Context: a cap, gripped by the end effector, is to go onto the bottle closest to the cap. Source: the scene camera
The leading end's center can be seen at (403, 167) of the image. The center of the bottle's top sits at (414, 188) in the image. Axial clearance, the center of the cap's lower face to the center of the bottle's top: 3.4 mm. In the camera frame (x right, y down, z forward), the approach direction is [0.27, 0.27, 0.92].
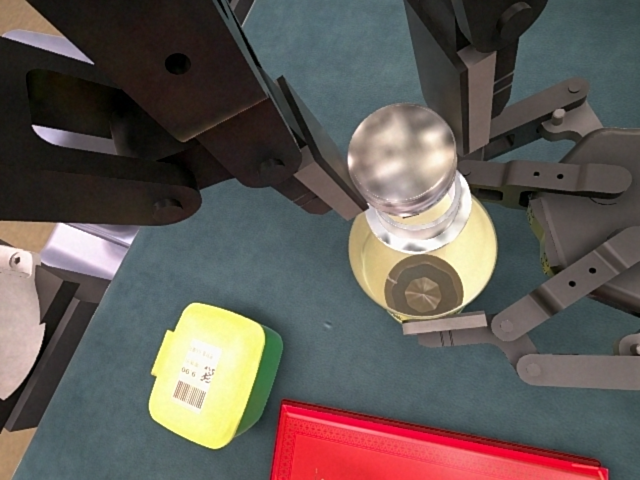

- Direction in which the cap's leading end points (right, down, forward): [0.31, 0.11, 0.95]
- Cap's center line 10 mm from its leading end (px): (399, 156)
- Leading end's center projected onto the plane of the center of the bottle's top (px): (404, 172)
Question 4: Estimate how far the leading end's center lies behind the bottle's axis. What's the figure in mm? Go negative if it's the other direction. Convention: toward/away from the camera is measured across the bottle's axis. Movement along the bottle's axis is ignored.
5
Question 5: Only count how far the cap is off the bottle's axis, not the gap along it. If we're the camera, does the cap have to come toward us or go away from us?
toward us
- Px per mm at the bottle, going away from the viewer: 3.3
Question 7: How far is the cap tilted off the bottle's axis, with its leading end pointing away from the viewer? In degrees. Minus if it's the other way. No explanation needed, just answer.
9
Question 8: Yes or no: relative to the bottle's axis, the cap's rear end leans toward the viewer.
Yes
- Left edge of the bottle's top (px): (370, 195)
